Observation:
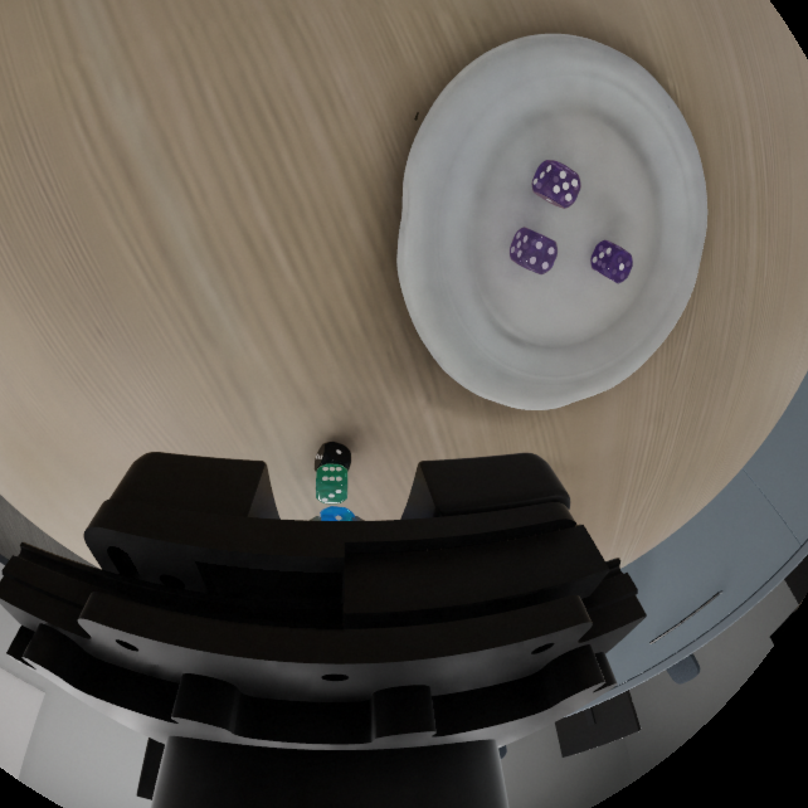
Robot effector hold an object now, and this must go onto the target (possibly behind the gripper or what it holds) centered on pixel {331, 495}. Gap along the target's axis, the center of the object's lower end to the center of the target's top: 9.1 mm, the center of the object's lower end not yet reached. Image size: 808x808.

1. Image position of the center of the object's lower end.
(335,515)
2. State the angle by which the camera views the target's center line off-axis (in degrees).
51
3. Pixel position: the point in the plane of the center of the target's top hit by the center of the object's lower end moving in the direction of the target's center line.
(335,499)
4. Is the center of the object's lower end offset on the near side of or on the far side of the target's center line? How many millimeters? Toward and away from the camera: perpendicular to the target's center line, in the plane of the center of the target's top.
2.6 mm to the far side
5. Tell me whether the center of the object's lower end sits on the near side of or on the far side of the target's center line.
Far side
